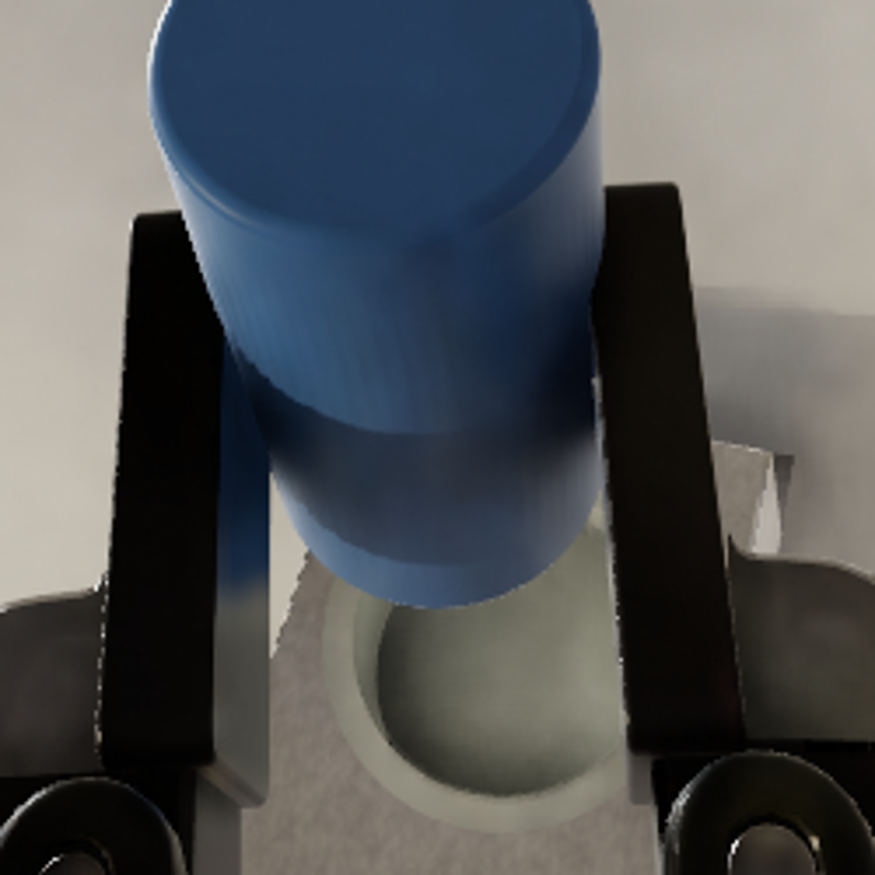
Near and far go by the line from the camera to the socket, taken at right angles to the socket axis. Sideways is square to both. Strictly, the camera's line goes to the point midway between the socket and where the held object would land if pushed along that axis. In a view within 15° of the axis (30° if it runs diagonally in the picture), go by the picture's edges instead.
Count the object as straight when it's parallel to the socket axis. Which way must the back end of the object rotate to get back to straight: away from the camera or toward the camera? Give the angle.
Away from the camera, 2.4°
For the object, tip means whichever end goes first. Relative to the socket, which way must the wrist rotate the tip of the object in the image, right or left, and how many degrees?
Right, 6.1 degrees
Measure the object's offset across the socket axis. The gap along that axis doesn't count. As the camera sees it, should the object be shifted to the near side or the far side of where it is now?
the near side
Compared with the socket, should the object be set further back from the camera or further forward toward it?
Further forward
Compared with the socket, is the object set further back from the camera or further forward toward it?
Further back
